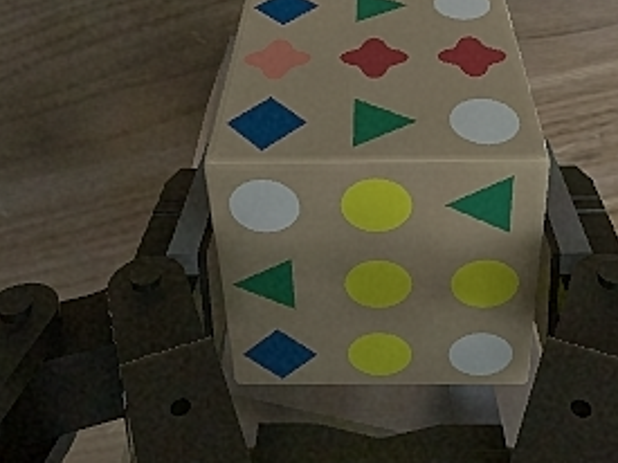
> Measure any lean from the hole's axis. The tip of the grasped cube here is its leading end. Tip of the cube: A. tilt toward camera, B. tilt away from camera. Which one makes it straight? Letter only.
A
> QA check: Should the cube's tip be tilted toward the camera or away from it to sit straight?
The tip should be tilted 12.9° toward the camera.
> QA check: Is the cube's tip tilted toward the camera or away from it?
The tip is tilted 12.9° away from the camera.
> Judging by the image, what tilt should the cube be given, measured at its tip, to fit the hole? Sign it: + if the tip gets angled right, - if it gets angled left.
-17.3°
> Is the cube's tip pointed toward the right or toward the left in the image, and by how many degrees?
Toward the right, 17.3°
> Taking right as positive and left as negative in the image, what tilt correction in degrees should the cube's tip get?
-17.3°
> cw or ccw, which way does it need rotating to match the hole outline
ccw
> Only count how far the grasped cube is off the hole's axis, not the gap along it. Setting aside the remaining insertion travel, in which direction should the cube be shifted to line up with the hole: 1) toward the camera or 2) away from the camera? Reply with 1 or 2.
2
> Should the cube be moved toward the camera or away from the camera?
away from the camera
